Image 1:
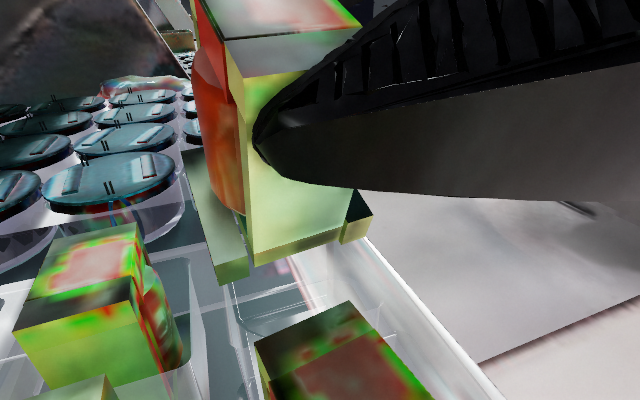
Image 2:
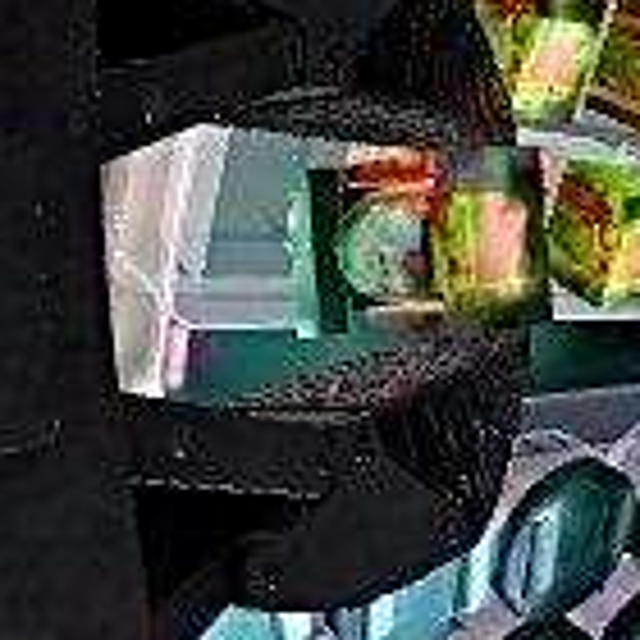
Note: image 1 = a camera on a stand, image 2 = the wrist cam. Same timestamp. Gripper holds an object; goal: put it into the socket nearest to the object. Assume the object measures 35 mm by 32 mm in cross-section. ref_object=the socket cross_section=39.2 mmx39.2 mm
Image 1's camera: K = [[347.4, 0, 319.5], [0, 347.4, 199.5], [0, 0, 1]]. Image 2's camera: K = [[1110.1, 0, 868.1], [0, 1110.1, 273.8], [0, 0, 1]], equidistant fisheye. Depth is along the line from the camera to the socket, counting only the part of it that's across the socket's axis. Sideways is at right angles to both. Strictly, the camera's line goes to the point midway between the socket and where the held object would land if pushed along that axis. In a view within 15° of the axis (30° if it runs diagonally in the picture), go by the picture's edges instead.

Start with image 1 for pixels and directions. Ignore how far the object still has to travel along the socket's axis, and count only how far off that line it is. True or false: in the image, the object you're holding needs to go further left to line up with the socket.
False
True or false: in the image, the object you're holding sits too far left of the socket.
True
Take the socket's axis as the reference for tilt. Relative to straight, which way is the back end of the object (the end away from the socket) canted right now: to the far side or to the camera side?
Camera side
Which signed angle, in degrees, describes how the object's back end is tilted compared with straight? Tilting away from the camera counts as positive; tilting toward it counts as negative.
-23°
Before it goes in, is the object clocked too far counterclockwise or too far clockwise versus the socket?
counterclockwise
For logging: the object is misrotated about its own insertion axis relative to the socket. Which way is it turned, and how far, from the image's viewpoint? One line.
counterclockwise 6 degrees
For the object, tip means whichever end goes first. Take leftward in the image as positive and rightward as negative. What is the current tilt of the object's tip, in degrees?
5°
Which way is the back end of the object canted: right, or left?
It's canted right.
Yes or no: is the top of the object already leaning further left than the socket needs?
no
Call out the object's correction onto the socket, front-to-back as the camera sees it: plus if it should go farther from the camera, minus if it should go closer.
+1 mm
